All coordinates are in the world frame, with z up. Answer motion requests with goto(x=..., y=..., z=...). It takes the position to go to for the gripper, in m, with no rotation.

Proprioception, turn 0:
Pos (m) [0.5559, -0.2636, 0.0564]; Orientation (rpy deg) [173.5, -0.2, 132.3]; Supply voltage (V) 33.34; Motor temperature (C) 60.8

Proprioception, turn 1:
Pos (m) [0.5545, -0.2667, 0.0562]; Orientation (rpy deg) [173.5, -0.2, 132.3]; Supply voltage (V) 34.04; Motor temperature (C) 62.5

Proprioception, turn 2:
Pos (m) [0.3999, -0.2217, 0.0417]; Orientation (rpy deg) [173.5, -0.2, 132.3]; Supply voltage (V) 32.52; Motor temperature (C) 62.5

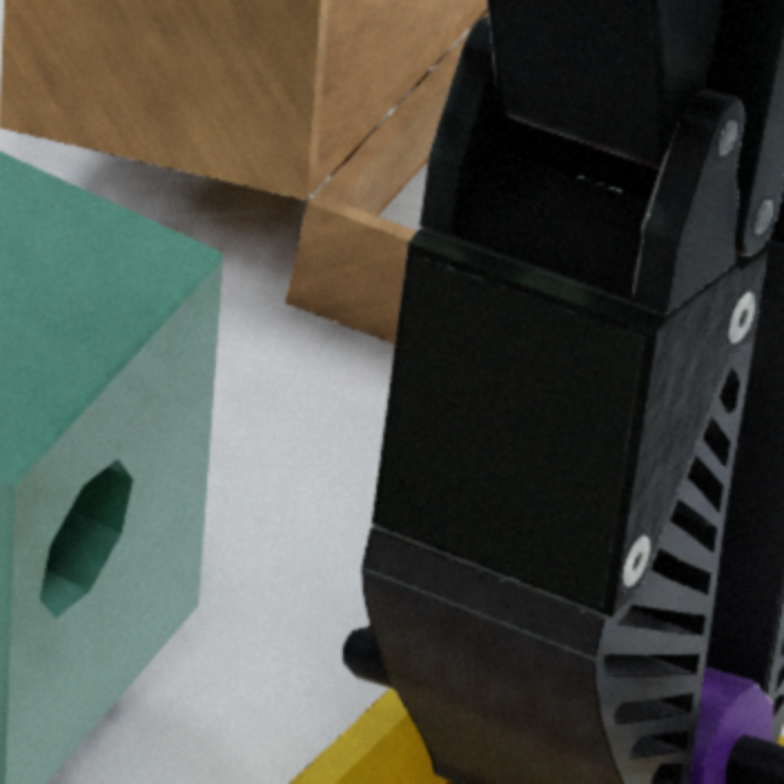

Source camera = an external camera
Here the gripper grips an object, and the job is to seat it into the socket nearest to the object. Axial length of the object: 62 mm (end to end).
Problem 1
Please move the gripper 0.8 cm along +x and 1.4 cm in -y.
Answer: goto(x=0.4079, y=-0.2357, z=0.0417)
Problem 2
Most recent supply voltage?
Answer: 32.52 V
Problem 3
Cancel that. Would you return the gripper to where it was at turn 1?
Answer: goto(x=0.5545, y=-0.2667, z=0.0562)
